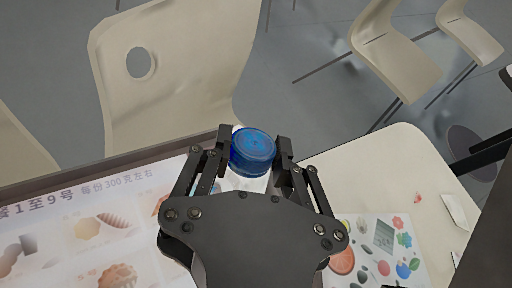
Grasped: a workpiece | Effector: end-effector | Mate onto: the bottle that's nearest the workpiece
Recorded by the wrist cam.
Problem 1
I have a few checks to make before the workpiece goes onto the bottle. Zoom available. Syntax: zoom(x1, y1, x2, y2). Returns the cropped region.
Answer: zoom(160, 120, 280, 240)
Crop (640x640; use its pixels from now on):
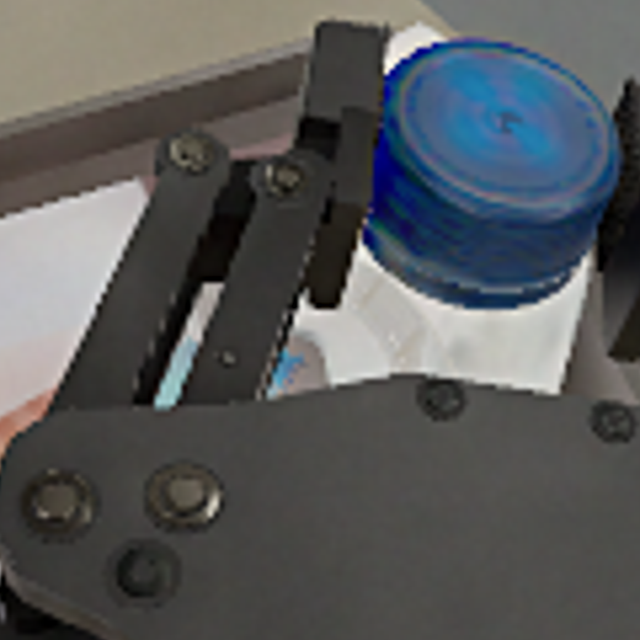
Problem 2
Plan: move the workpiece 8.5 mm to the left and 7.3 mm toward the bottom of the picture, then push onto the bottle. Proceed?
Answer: No. Tilt the workpiece's back end 3° to the right and 17° toward the bottom of the picture, pivoting on its leading end. Then make that move, and push it straight on.
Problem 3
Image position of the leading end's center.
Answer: (467, 214)
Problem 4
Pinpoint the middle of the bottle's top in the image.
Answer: (338, 340)
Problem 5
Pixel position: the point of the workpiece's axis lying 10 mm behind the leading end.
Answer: (487, 161)
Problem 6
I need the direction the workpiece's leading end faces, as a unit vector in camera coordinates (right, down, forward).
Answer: [-0.28, 0.69, 0.67]
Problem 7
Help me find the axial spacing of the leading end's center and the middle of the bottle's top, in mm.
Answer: 30.3 mm
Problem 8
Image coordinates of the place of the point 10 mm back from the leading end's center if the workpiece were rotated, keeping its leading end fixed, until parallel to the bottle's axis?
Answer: (493, 181)
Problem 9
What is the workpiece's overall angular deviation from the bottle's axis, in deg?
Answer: 17°
